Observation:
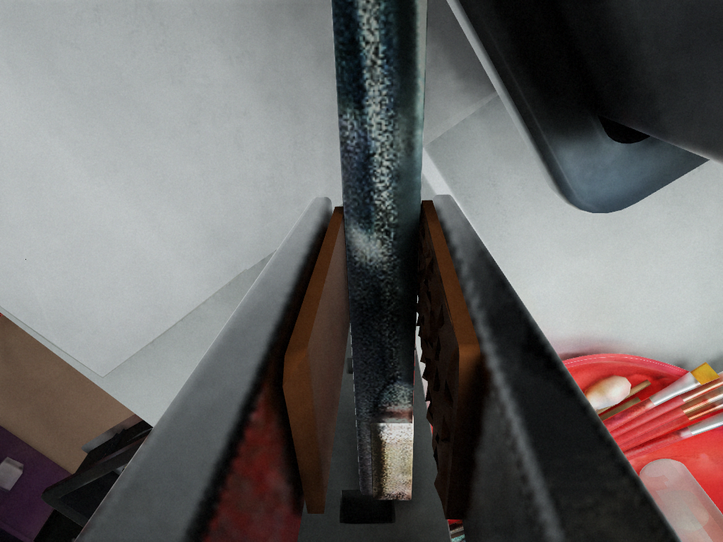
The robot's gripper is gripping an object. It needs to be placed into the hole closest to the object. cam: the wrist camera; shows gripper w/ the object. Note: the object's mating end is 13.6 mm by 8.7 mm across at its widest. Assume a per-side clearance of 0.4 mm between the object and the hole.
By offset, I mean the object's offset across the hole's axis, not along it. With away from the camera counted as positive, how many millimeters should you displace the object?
-4.8 mm

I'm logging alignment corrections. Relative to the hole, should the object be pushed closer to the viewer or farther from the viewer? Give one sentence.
It should be pushed closer to the viewer.

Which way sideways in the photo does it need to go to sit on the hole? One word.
left

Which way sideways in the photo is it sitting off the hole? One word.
right

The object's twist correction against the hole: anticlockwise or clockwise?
The twist correction is anticlockwise.
